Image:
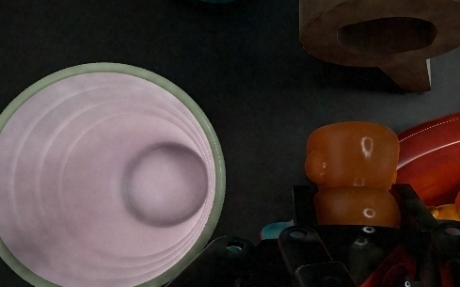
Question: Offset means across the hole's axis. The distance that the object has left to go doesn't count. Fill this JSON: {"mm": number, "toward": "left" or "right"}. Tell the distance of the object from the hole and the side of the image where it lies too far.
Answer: {"mm": 14.5, "toward": "left"}

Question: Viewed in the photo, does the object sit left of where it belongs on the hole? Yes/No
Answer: Yes

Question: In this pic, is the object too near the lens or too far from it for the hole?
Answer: Too far

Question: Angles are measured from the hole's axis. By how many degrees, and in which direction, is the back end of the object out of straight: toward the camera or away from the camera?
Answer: 7°, toward the camera

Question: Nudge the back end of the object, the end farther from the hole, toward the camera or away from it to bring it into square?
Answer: Away from it

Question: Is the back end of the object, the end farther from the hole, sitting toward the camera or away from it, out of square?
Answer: Toward the camera
